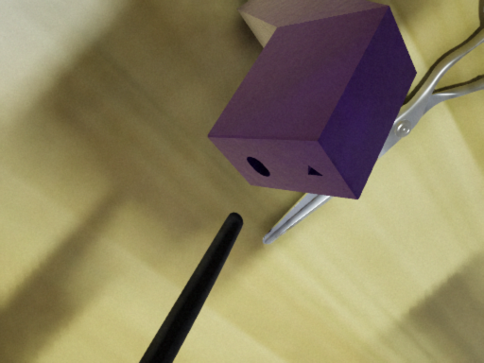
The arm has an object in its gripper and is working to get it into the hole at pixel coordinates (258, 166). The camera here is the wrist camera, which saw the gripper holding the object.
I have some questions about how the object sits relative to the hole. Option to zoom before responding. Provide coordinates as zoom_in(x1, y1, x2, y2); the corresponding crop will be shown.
zoom_in(70, 63, 370, 363)
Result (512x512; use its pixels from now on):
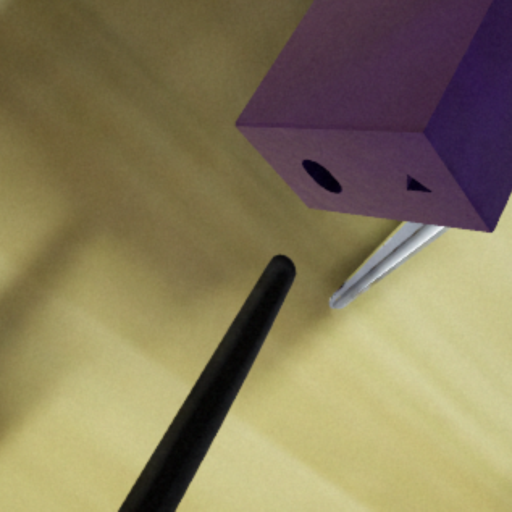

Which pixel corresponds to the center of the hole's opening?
(322, 176)

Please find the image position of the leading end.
(288, 258)

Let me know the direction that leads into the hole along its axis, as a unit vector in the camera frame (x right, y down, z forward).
[0.47, -0.80, 0.36]

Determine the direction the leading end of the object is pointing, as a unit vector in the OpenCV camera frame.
[0.47, -0.81, 0.36]

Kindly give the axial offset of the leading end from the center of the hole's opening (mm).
14.6 mm

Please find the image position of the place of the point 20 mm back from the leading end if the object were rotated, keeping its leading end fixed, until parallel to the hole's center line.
(204, 406)

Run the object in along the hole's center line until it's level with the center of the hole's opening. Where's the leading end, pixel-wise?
(342, 164)

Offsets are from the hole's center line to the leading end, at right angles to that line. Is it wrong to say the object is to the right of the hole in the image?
No

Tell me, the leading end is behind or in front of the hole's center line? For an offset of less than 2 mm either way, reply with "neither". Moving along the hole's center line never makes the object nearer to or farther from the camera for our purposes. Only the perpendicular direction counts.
In front

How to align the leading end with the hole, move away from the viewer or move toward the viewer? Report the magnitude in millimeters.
Away, 6.4 mm
